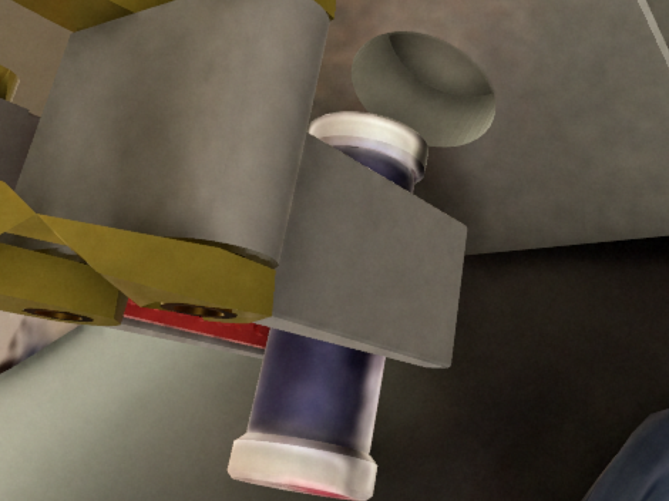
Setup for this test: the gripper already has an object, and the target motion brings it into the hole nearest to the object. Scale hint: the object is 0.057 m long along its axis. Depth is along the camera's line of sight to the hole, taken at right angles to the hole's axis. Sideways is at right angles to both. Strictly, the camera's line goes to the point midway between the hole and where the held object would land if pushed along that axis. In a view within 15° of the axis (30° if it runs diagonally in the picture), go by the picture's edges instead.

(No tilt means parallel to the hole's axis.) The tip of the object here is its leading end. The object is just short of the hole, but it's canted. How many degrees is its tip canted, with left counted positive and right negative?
+17°
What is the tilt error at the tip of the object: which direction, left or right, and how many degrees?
Left, 17°
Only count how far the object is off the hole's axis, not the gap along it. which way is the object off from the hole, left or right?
left
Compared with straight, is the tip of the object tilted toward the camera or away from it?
The tip is tilted 12° toward the camera.
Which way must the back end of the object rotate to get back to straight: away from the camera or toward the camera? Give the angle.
Toward the camera, 12°
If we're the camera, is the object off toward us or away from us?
away from us
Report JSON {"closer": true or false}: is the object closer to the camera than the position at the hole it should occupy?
{"closer": false}
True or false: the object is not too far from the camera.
False
